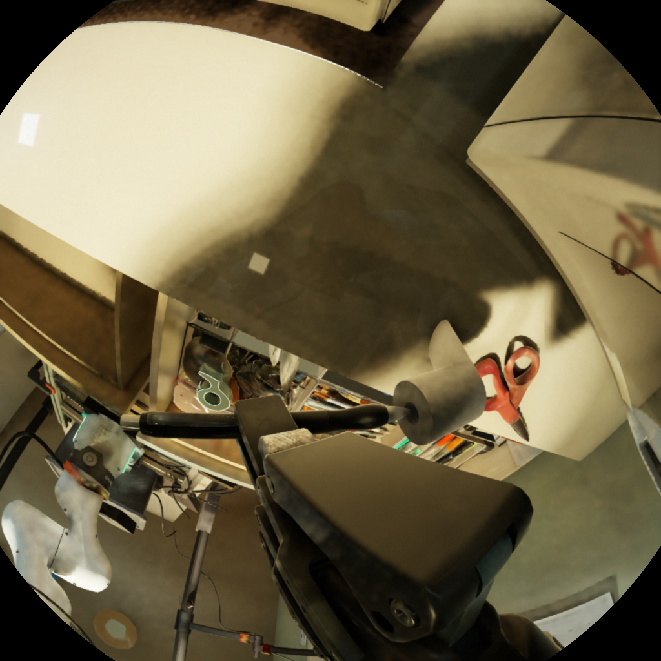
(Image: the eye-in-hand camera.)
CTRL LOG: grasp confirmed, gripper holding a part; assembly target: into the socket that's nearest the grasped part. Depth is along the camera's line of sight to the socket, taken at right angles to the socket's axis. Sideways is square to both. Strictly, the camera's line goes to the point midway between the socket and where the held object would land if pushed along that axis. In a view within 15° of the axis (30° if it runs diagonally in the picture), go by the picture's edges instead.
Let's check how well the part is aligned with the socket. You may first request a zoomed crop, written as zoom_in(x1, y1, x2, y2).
zoom_in(340, 360, 440, 460)
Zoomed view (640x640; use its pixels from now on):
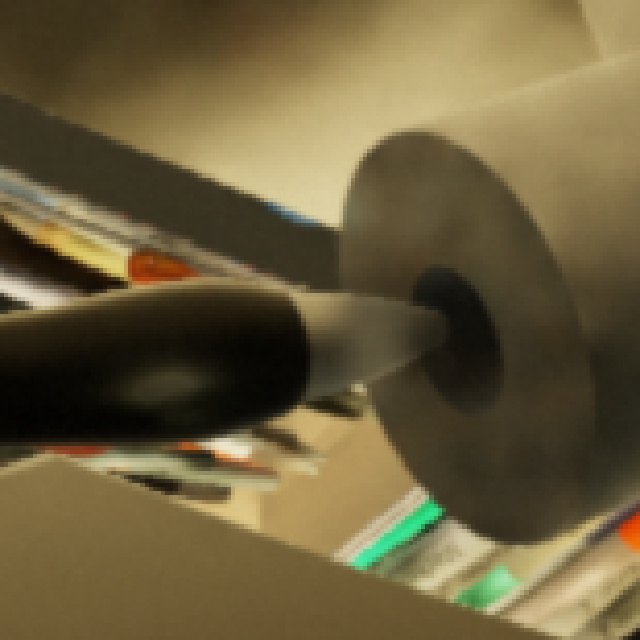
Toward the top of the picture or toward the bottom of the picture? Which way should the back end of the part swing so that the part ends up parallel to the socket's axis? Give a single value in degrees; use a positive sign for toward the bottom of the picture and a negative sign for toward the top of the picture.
10
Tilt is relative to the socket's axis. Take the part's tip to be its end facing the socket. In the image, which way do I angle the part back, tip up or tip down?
Tip up
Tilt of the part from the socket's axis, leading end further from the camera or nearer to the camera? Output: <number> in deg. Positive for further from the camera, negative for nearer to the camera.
5
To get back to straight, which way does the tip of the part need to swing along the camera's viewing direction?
Toward the camera
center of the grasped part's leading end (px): (442,326)
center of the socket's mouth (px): (455,341)
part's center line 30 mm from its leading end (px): (126,368)
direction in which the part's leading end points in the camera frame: [0.94, 0.02, 0.33]
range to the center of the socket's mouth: 15.3 cm
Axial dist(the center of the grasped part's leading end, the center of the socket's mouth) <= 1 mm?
yes
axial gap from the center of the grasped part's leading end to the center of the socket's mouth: 0.06 cm
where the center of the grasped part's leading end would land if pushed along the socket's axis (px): (448,324)
